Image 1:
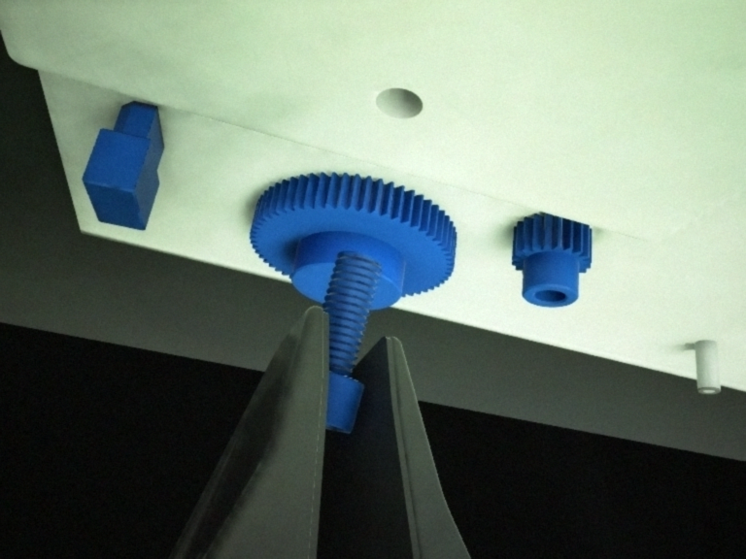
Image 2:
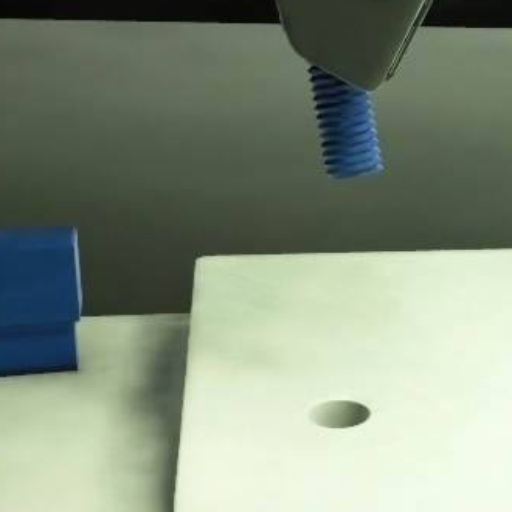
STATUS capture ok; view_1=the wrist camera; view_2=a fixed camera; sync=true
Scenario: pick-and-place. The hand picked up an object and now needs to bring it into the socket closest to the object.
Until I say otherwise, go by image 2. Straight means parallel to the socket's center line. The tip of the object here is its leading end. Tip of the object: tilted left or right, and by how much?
Right by 10°
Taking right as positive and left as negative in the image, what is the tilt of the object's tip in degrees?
10°
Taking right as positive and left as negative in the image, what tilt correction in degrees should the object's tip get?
-10°
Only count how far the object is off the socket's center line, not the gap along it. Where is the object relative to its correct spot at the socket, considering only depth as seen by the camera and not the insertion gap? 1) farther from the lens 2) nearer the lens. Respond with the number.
1
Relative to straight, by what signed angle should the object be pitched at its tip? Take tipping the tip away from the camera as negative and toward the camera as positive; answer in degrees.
-4°
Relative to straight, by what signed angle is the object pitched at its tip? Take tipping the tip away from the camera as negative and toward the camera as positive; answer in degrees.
+4°
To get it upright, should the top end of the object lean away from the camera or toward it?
toward
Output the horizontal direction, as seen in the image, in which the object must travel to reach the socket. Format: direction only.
left
